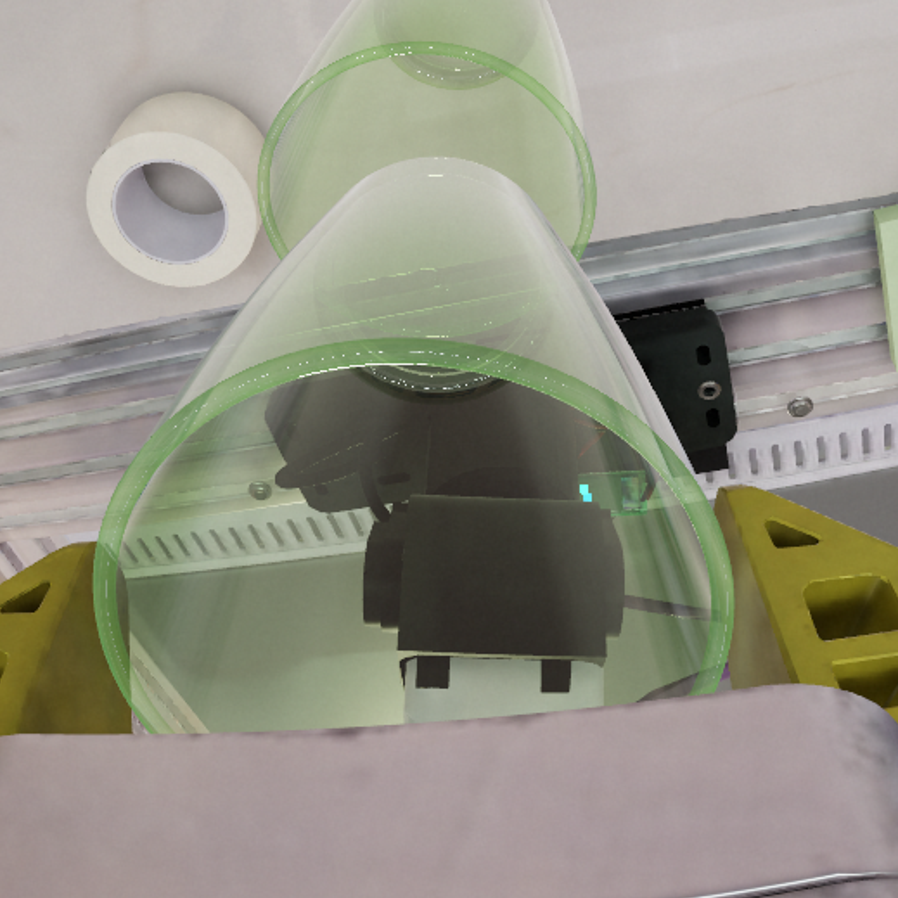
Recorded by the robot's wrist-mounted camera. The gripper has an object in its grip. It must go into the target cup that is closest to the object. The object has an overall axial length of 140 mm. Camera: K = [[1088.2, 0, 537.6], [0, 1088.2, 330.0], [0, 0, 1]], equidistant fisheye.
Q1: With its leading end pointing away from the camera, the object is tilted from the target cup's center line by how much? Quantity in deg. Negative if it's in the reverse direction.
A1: 15
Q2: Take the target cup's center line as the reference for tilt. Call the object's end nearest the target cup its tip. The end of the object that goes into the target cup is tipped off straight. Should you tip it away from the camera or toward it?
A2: toward
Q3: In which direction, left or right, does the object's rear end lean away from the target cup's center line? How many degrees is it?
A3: right, 1°
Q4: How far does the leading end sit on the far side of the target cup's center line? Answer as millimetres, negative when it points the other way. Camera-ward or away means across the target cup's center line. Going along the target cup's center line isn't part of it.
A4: 14
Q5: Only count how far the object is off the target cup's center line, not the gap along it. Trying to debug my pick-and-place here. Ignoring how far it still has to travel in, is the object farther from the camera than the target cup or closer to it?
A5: Farther
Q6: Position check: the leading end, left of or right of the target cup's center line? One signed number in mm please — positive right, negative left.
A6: 5
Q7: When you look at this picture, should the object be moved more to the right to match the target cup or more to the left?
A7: left
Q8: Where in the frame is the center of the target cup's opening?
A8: (424, 203)
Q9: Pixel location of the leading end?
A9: (436, 276)
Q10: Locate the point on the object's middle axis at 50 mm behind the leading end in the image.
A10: (430, 360)
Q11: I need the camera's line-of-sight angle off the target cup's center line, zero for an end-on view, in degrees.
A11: 31°
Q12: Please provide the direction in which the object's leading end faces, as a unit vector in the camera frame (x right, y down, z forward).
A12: [-0.06, -0.38, 0.92]
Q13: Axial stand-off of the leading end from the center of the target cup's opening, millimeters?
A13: 9 mm
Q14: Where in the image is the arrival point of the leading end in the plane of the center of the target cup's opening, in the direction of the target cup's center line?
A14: (439, 255)
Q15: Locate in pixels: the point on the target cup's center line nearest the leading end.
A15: (421, 223)
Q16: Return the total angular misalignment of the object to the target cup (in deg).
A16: 15°
